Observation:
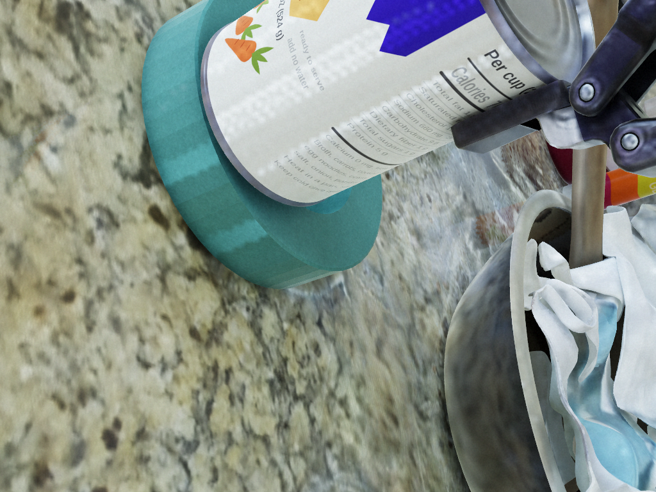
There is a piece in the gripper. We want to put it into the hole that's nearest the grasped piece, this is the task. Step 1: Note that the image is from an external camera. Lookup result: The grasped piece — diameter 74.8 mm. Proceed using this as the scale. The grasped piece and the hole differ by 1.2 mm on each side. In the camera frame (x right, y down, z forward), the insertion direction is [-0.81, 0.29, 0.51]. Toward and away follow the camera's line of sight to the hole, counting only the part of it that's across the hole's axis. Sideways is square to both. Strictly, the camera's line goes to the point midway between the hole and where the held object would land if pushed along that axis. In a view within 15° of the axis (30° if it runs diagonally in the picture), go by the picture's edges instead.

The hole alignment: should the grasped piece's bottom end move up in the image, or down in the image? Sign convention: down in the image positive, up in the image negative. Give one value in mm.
8.2

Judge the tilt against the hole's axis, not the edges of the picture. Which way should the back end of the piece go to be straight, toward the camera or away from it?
Away from the camera, by 7°.

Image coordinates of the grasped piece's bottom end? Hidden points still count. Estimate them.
(277, 113)

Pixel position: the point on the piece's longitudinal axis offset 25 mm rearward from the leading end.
(324, 87)

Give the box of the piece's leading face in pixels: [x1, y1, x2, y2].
[199, 22, 343, 207]

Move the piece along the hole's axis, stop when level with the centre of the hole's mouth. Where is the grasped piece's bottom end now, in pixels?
(257, 122)

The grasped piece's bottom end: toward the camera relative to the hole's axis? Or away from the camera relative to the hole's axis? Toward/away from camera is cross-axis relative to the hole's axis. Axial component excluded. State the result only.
toward

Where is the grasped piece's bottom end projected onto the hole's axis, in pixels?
(320, 117)

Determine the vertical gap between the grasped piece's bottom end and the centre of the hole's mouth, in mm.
9.8

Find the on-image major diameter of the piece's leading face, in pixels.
200

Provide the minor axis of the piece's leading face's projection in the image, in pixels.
121

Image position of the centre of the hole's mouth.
(301, 125)

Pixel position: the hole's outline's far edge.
(339, 107)

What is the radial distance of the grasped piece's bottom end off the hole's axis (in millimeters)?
31.3
